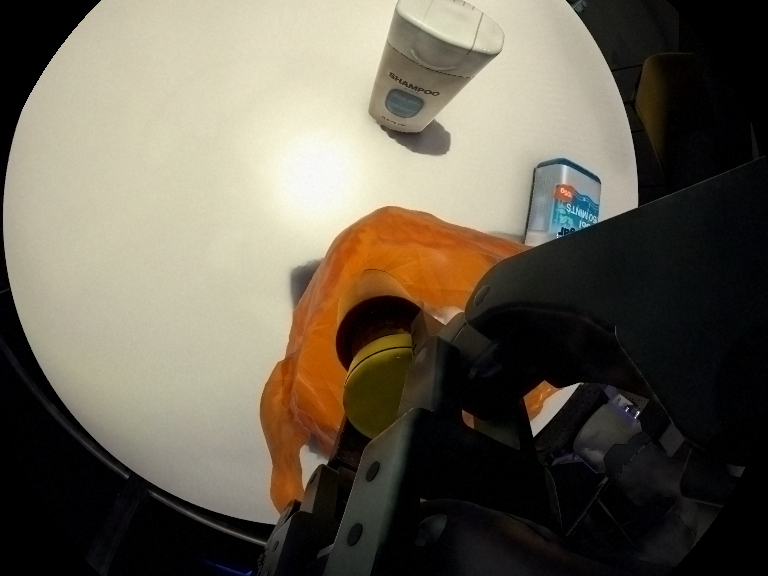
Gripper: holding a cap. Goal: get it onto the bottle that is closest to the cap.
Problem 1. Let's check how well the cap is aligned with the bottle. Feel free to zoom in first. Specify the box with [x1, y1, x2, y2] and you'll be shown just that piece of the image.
[300, 280, 460, 440]
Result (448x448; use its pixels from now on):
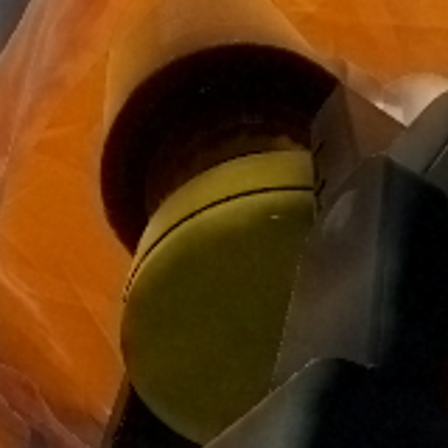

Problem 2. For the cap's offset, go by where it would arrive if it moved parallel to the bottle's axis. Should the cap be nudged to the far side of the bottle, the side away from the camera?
Yes

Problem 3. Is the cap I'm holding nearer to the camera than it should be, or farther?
It's nearer than it should be.

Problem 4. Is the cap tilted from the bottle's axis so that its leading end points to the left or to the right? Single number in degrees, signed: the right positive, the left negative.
8

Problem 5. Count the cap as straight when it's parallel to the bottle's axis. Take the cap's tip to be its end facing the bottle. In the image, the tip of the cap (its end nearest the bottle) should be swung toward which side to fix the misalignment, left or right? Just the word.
left

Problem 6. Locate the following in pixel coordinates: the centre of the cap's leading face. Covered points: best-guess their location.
(282, 285)

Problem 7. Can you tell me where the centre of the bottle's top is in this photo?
(264, 249)

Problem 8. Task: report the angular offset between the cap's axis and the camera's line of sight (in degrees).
34°

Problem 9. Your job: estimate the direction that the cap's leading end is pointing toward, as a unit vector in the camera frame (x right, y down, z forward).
[0.00, -0.25, 0.97]

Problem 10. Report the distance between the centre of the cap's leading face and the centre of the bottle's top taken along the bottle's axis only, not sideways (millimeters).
13.6 mm

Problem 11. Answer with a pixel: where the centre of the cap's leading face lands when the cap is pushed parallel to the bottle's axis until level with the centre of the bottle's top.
(264, 237)
